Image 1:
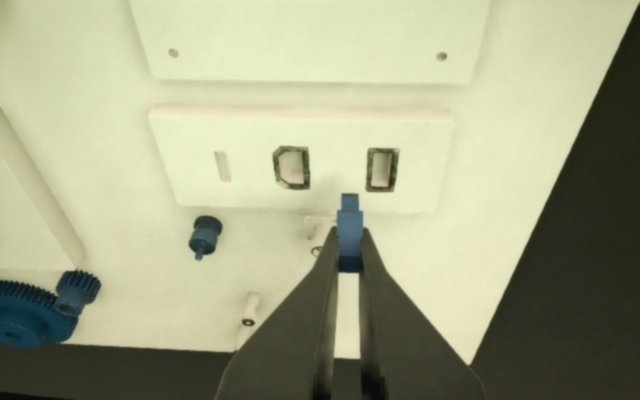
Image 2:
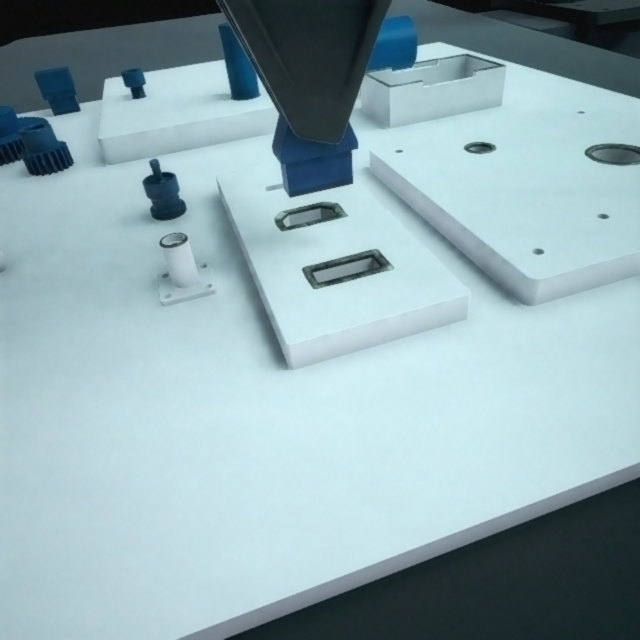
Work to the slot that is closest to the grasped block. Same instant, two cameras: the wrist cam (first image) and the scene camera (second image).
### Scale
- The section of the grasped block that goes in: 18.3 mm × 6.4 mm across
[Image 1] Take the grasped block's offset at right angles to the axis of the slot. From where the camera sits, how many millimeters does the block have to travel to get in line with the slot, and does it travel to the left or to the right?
13 mm, to the right

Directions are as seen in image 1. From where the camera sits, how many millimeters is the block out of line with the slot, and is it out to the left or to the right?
13 mm, to the left

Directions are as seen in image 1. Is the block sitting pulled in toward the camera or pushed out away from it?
Pushed out away from the camera, 2 mm.
